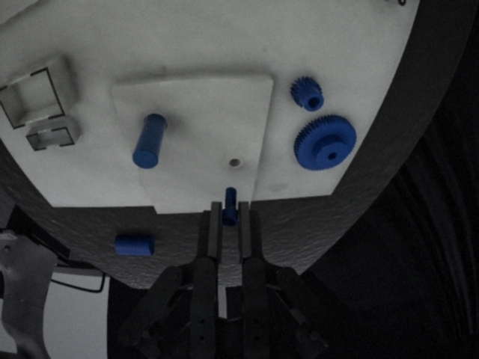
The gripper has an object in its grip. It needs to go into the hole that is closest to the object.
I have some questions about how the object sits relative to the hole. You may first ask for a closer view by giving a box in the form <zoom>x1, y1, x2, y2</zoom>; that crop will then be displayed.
<zoom>190, 130, 300, 240</zoom>
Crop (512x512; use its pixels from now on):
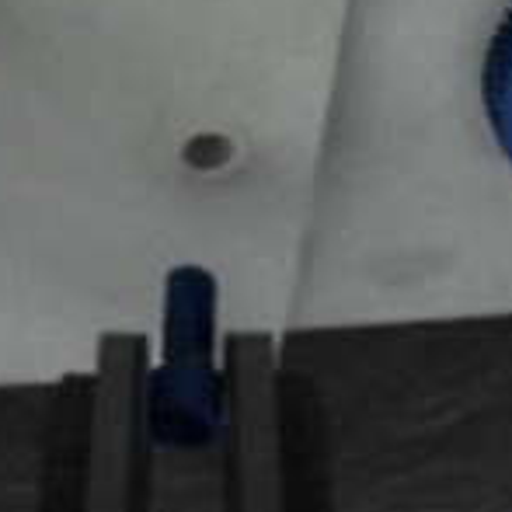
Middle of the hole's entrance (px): (208, 153)
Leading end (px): (190, 280)
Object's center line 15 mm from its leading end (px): (187, 360)
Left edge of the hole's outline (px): (182, 156)
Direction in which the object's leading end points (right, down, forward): [0.01, -0.75, 0.66]
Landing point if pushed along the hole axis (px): (174, 144)
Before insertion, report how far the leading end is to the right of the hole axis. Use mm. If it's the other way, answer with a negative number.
-6
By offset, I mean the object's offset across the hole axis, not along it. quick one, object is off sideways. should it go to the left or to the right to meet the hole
to the right
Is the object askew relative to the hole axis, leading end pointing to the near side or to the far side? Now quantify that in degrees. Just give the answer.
Far side, 2°
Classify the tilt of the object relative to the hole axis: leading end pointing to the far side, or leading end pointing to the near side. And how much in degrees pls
Far side, 2°
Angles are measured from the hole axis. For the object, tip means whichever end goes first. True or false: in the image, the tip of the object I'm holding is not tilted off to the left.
True
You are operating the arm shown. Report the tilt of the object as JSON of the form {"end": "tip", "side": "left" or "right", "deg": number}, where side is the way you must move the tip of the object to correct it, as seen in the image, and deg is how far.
{"end": "tip", "side": "left", "deg": 7}
